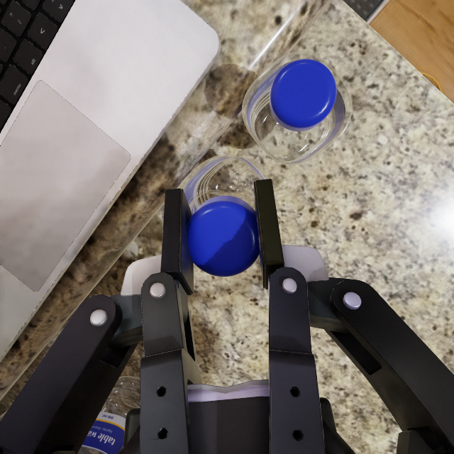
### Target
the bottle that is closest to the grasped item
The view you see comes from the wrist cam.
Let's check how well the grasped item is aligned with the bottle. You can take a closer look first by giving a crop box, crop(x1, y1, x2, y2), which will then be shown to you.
crop(150, 130, 340, 320)
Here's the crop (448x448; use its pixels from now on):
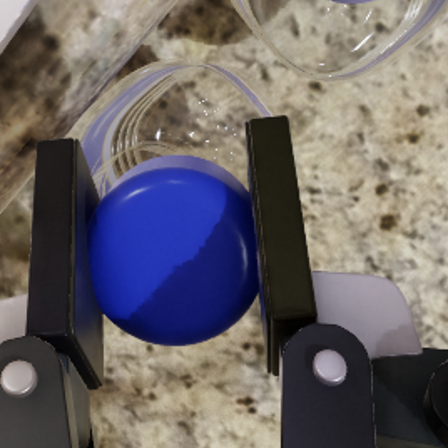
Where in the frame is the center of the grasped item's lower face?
[178, 238]
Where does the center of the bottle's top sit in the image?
[139, 205]
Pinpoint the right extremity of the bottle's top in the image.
[195, 207]
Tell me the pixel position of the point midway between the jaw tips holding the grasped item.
[168, 168]
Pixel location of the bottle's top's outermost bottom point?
[140, 260]
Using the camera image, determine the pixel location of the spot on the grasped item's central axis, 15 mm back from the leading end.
[173, 257]
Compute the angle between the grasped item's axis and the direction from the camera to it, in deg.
12.7
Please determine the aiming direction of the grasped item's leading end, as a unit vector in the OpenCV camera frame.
[0.05, -0.20, 0.98]
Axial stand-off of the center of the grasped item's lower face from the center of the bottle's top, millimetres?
Unclear from nearly end-on: roughly 16 to 35 mm. A side view would settle it.
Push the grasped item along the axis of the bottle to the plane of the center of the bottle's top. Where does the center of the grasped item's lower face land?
[198, 209]
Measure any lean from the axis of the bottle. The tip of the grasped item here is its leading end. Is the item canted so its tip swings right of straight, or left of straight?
Left
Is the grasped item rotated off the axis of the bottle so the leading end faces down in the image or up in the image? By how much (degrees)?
0.3 deg up
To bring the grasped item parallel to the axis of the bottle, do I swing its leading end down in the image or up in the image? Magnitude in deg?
0.3 deg down
